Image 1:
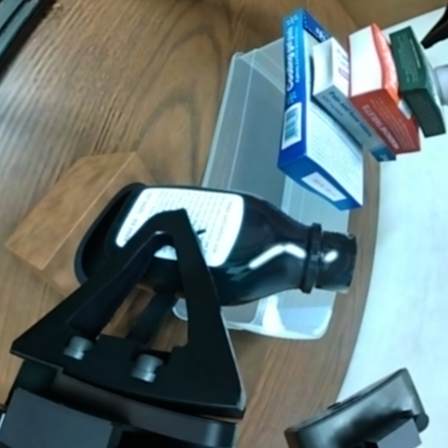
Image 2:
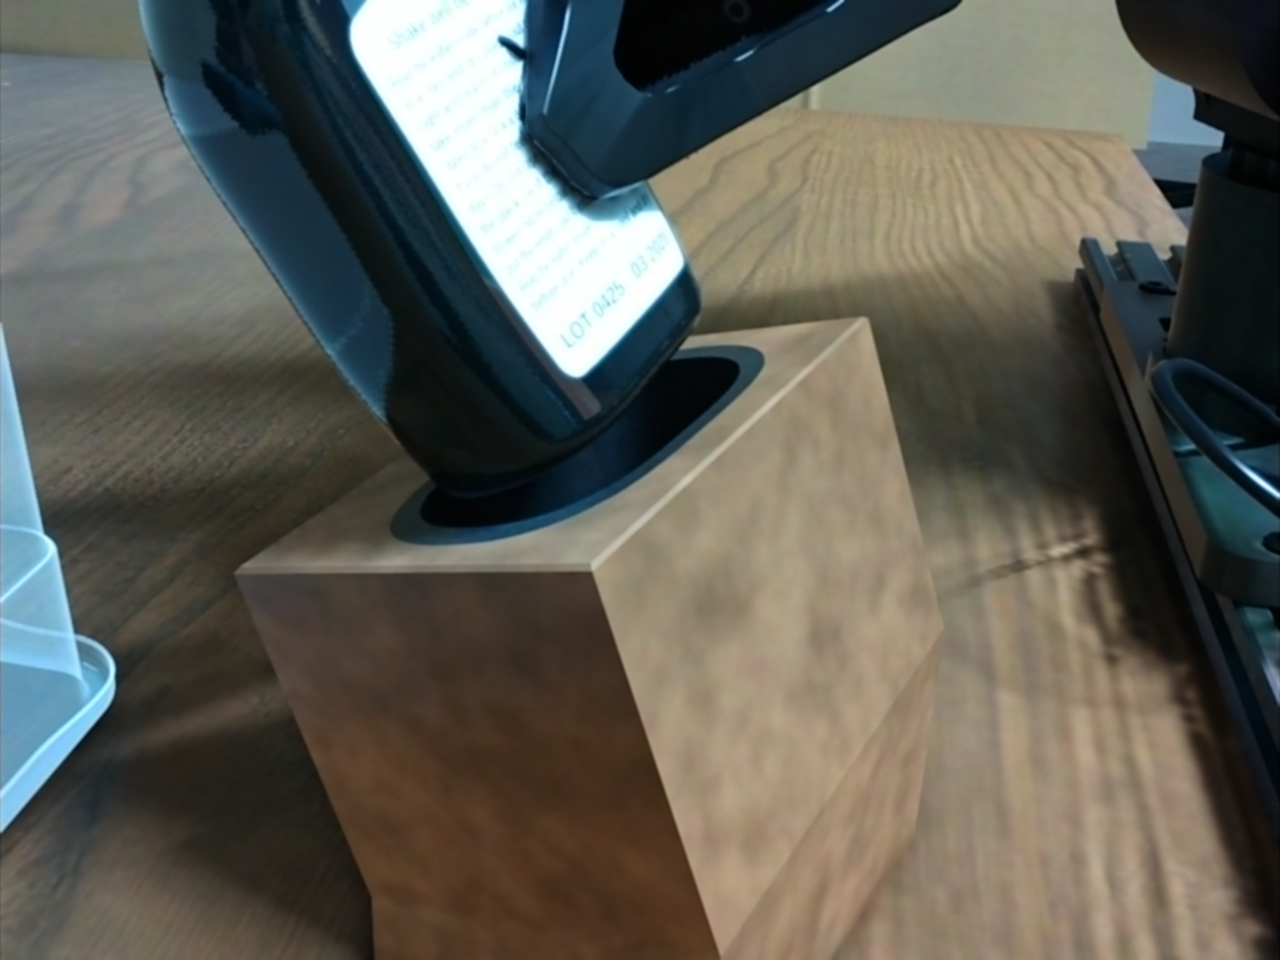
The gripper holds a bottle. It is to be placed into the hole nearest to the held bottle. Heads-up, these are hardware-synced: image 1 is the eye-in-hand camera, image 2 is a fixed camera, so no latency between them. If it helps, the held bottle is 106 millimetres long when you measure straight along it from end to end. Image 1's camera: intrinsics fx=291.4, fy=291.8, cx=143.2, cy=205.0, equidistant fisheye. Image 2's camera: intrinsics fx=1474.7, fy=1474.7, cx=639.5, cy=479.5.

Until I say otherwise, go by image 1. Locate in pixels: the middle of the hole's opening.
[121, 238]

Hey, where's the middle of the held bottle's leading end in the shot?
[128, 229]

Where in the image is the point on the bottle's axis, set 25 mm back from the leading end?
[172, 237]

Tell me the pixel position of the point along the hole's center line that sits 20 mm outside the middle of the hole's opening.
[148, 244]

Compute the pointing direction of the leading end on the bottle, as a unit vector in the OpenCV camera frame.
[-0.85, -0.10, 0.51]

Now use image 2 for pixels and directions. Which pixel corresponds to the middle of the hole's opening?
[586, 434]

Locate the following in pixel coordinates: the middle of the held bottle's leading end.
[585, 401]

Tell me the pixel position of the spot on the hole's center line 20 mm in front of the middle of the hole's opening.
[544, 301]

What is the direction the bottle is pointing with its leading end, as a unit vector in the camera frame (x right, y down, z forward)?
[0.52, 0.80, 0.32]

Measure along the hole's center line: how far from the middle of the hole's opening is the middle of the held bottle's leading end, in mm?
6.1 mm

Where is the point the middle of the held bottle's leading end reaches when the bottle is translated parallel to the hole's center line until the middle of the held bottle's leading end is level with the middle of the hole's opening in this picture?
[598, 442]

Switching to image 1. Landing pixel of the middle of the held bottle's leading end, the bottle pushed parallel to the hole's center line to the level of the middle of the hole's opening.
[120, 228]

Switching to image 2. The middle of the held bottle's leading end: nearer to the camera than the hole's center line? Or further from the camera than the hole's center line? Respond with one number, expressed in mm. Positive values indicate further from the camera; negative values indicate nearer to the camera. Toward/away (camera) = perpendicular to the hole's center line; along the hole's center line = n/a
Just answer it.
-5.4

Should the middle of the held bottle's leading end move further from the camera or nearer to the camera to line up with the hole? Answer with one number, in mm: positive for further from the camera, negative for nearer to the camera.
5.4

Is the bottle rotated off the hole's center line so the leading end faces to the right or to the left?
Right

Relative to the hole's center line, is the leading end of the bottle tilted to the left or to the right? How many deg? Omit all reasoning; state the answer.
15° right

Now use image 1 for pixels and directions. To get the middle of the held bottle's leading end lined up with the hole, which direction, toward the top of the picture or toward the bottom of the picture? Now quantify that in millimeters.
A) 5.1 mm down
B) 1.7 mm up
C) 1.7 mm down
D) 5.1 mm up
A
